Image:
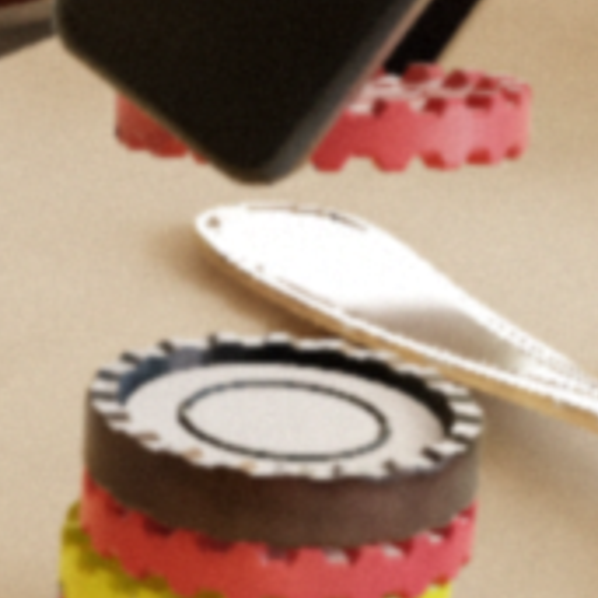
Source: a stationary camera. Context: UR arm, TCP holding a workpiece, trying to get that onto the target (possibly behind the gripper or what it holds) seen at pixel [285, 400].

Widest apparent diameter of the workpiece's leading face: 414 px
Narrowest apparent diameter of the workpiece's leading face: 49 px

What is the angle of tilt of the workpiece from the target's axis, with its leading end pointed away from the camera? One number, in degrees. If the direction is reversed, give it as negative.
-10

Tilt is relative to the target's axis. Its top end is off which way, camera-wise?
Away from the camera.
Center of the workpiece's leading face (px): x=321, y=146
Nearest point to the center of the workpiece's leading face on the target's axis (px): x=308, y=139
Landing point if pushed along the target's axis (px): x=298, y=408

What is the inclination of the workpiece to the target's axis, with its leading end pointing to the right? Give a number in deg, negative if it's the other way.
3

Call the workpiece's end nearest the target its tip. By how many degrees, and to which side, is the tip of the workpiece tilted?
3° to the right
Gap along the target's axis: 21.7 mm
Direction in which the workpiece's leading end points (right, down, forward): [-0.02, 0.98, 0.19]
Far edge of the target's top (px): x=291, y=332

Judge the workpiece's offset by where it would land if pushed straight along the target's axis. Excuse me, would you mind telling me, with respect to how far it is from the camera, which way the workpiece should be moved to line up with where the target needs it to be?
Farther from the camera

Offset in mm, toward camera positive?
1.5 mm
